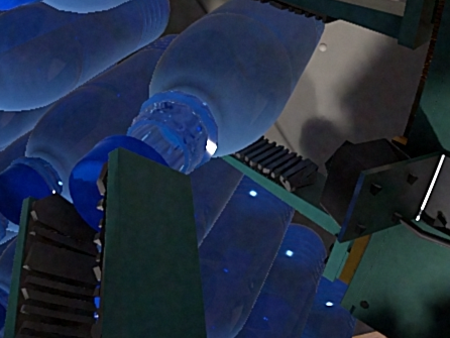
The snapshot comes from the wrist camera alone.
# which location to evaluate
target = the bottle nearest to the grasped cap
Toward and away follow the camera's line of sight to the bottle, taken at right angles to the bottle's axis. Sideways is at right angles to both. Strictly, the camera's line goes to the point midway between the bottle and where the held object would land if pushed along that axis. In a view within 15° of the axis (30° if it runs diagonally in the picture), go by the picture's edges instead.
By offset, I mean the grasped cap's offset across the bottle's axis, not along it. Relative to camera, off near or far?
Near
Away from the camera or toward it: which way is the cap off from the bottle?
toward
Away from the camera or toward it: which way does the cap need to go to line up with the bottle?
away
